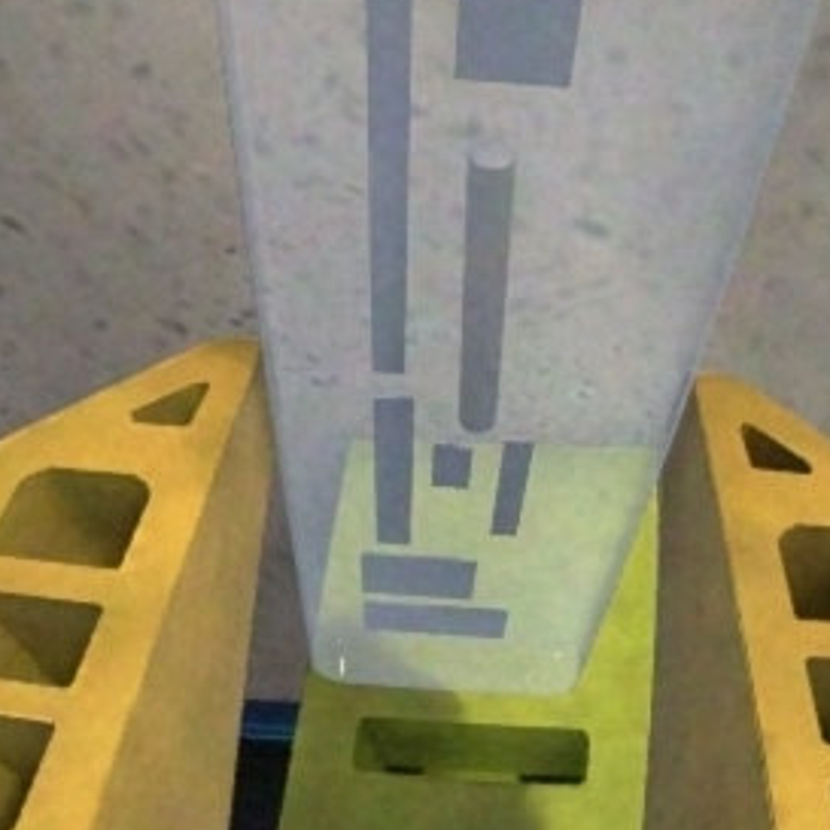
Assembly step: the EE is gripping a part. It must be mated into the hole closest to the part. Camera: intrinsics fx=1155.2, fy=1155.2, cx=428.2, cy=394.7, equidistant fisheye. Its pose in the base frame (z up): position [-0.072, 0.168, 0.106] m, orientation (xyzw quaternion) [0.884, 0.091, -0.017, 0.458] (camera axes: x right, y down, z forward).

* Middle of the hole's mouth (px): (470, 751)
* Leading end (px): (445, 670)
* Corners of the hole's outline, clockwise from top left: (358, 715), (590, 729), (587, 786), (350, 770)
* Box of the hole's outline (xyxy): [350, 715, 590, 786]
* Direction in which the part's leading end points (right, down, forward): [-0.02, 0.57, 0.82]
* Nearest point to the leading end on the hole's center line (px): (447, 669)
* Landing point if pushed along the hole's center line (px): (468, 752)
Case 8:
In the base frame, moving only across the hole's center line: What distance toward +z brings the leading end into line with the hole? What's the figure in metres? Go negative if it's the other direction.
0.000
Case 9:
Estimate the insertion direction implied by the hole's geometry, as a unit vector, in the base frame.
[0.26, -0.96, 0.00]
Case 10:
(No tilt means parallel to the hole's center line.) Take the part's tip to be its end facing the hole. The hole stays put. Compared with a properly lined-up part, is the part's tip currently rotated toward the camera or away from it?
The tip is rotated 3.7° away from the camera.
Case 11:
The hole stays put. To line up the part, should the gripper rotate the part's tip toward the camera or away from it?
Rotate the tip 3.7° toward the camera.
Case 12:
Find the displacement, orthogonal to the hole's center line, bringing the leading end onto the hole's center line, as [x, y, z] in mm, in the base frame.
[0.2, 0.1, -0.3]
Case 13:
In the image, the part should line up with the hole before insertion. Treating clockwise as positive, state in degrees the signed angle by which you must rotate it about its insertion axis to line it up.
+2.8°
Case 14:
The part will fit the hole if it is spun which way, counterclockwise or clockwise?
clockwise
